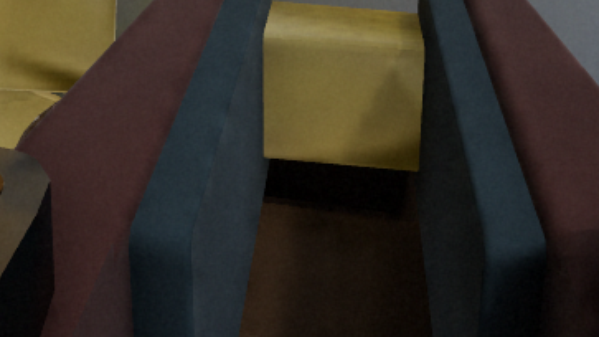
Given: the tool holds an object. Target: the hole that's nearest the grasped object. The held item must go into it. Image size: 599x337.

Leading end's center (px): (329, 141)
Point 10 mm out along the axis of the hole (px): (333, 90)
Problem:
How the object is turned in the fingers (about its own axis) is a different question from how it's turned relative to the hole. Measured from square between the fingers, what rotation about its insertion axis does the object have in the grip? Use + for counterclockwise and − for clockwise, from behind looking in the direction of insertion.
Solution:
-3.8°
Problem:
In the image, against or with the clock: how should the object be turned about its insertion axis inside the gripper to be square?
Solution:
against the clock
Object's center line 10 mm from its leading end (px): (336, 41)
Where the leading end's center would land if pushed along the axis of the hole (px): (317, 211)
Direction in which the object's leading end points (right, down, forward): [-0.07, 0.92, 0.39]
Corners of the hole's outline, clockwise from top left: (223, 132), (410, 159), (421, 223), (213, 195)
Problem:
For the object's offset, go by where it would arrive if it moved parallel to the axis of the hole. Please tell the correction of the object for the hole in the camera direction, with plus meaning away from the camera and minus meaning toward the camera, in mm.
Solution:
+7.6 mm
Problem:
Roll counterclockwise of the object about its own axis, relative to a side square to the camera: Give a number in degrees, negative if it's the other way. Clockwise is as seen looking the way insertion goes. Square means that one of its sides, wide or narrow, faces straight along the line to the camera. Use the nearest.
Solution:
-3.5
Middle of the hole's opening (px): (318, 176)
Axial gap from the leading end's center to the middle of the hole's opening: 7.8 mm
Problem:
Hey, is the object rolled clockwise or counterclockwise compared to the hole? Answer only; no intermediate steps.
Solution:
Clockwise
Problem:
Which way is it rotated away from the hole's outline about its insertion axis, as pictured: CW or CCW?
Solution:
CW
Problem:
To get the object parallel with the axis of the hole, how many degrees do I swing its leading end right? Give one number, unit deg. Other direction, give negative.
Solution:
-6.1
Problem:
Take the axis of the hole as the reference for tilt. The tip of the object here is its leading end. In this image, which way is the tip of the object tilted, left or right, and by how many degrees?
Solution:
Right, 6.1 degrees
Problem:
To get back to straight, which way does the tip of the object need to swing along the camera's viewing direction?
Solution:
Away from the camera
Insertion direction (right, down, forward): [-0.17, 0.88, 0.45]
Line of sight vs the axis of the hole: 63.1 degrees
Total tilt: 7.1 degrees
